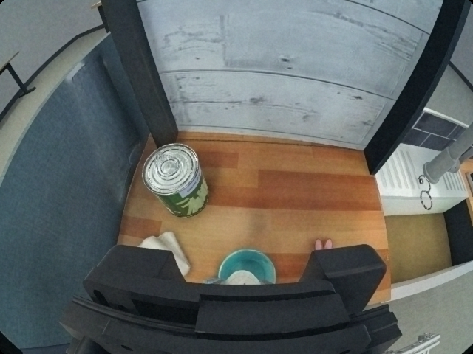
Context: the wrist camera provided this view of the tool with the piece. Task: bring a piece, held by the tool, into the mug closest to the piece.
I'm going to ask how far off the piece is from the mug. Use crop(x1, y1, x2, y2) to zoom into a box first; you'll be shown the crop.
crop(190, 210, 320, 340)
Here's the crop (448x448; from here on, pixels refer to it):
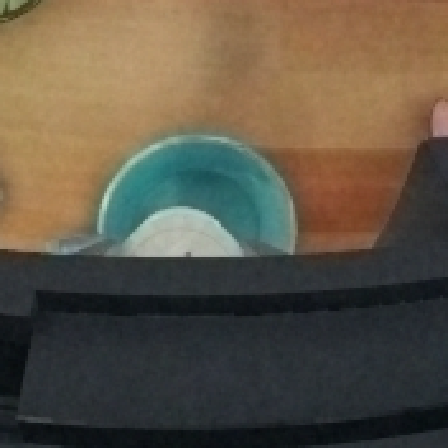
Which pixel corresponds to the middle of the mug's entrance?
x=197, y=229
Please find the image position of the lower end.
x=180, y=255
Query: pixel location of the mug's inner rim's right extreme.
x=291, y=225
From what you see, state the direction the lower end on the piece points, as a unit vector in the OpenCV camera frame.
[0.03, 0.41, 0.91]
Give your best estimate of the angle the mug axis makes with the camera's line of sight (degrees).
1.3 degrees
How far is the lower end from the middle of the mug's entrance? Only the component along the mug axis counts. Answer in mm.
Hard to tell from nearly end-on: roughly 0 to 13 mm. A look from the side would help.
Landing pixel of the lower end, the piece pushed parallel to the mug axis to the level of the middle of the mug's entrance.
x=180, y=255
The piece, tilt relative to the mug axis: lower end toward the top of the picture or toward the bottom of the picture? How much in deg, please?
Can't tell exactly from this view: probably between 35.0 degrees up and 50.0 degrees down. A closer look or another angle would help.
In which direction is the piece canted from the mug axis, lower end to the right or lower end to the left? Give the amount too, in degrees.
Can't tell exactly from this view: somewhere between 58.0 degrees left and 23.0 degrees right. I'd look again from closer, or from another side.
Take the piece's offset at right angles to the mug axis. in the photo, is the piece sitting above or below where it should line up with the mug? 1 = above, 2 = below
2
